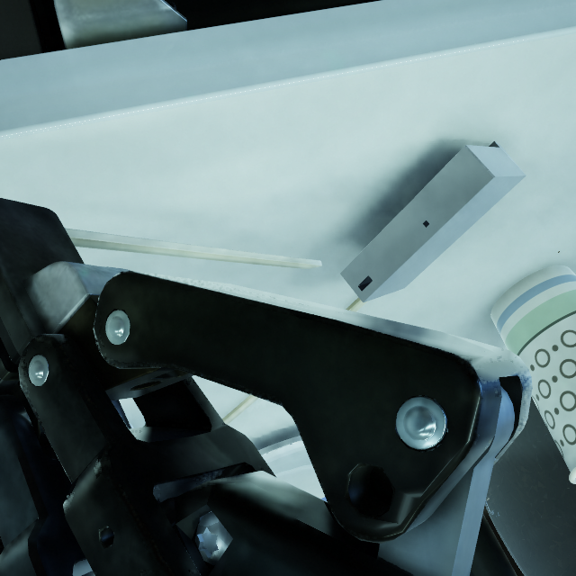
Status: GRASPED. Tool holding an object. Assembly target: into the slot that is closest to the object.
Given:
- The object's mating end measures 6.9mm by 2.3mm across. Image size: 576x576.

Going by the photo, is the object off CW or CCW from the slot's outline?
It's off 27° CW.
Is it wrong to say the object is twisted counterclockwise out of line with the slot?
Yes
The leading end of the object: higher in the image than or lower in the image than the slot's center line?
Higher
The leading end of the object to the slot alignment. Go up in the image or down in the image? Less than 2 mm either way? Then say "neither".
Down
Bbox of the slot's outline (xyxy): [357, 275, 372, 291]
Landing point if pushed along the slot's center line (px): (362, 254)
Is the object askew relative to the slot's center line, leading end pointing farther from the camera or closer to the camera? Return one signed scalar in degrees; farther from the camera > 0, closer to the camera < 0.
8
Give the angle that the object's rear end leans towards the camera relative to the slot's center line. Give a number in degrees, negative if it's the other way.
8
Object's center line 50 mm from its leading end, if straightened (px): (235, 282)
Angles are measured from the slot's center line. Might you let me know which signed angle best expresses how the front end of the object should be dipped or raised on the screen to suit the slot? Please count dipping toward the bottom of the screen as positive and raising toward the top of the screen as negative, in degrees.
-8°
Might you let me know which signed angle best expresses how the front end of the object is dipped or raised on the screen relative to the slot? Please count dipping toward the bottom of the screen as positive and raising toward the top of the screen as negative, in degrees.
+8°
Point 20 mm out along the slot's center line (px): (343, 290)
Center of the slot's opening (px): (365, 283)
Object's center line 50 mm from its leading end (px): (246, 256)
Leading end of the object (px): (314, 264)
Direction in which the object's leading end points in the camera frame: [0.50, 0.02, 0.87]
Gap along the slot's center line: 40.2 mm
